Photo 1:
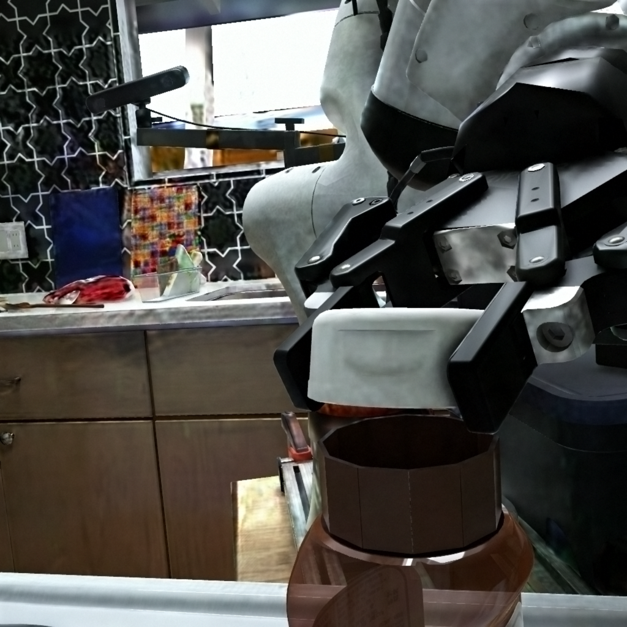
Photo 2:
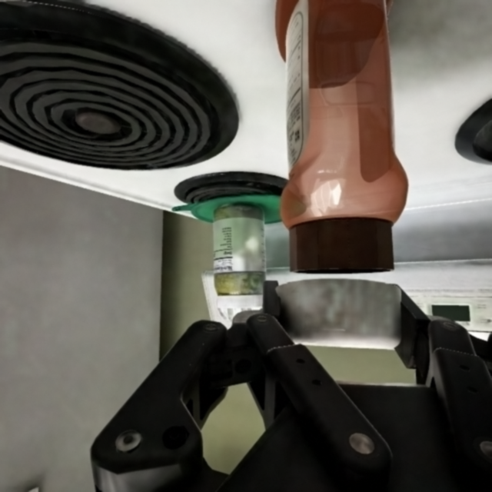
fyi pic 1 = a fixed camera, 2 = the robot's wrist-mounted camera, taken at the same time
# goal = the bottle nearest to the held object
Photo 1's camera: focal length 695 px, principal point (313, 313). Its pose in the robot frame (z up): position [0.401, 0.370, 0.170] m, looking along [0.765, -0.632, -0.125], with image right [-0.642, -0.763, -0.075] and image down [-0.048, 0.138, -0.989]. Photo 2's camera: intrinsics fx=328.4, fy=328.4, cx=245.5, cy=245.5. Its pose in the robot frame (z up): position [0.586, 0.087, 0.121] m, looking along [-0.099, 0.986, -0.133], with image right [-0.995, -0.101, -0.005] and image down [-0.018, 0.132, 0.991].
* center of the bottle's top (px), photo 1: (406, 438)
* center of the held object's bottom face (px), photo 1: (405, 398)
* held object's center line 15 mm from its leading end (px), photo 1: (405, 343)
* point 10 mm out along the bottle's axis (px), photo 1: (404, 402)
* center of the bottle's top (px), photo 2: (340, 271)
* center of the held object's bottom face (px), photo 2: (335, 290)
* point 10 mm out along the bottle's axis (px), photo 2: (341, 292)
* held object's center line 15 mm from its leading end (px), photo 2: (335, 324)
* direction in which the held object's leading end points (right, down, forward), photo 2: [0.05, -0.95, 0.30]
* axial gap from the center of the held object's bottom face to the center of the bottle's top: 8.9 mm
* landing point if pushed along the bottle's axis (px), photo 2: (334, 270)
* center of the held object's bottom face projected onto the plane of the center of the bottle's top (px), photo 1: (407, 429)

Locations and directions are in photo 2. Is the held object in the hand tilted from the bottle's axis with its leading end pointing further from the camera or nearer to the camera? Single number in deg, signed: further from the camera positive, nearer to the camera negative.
10

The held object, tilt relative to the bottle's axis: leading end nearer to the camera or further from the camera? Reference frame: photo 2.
further

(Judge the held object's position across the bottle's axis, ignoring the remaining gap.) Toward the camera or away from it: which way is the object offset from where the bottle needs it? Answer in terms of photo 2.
Toward

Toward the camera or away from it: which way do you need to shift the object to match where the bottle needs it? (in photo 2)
Away

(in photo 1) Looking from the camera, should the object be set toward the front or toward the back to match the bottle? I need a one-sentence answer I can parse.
It should be set toward the front.

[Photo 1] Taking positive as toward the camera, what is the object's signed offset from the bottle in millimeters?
-8.3 mm
